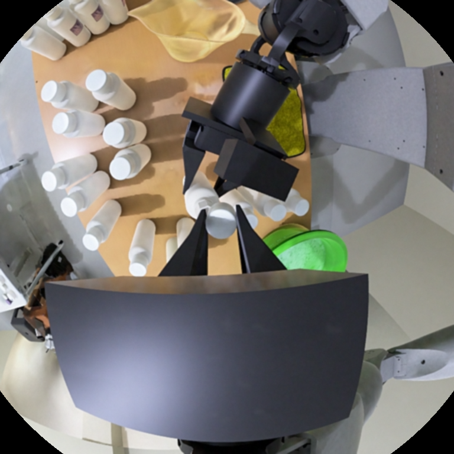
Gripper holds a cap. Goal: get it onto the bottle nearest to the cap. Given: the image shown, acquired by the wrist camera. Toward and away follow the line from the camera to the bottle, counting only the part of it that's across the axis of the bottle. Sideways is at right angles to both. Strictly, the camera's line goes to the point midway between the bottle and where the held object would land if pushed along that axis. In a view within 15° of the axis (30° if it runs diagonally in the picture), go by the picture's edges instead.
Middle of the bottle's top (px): (207, 215)
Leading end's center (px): (221, 215)
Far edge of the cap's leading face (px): (226, 228)
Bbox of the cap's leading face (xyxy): [207, 201, 236, 228]
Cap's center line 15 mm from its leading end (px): (221, 221)
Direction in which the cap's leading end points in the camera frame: [0.00, -0.37, 0.93]
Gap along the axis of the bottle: 9 mm
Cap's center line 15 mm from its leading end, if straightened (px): (226, 223)
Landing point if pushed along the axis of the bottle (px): (219, 211)
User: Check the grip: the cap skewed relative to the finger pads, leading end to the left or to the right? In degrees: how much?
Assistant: 0.6 degrees right
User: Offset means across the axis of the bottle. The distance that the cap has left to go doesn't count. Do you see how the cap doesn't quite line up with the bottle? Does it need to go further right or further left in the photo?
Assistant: It needs to go further left.
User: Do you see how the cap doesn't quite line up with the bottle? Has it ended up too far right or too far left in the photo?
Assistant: It's ended up too far right.
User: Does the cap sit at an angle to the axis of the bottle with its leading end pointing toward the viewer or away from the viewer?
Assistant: Away
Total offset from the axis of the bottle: 12 mm
